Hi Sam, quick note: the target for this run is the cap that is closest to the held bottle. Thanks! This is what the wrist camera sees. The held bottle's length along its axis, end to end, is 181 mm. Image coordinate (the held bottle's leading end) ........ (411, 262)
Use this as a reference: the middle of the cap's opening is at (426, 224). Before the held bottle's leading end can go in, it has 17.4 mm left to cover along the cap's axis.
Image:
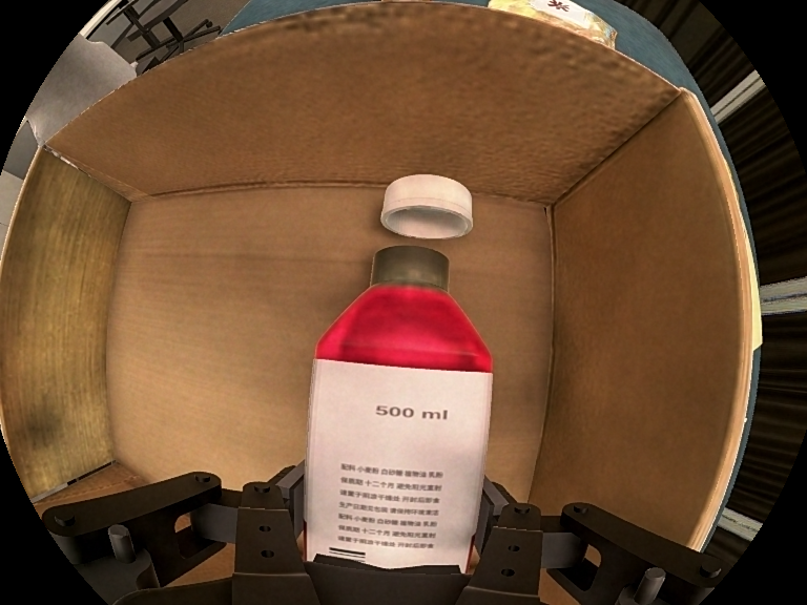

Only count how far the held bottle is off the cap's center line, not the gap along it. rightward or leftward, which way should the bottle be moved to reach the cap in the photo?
rightward
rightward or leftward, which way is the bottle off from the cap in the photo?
leftward
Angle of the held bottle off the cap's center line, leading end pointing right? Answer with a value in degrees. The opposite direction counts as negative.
-0.6
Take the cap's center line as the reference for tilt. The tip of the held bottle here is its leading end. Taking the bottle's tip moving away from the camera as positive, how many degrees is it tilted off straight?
9.7°
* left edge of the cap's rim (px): (385, 221)
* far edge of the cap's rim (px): (424, 237)
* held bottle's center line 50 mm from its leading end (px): (402, 373)
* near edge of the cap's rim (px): (428, 208)
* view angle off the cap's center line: 68.6°
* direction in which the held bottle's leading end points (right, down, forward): [0.08, -0.96, 0.27]
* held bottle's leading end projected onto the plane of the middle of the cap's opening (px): (414, 227)
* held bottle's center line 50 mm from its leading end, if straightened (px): (401, 372)
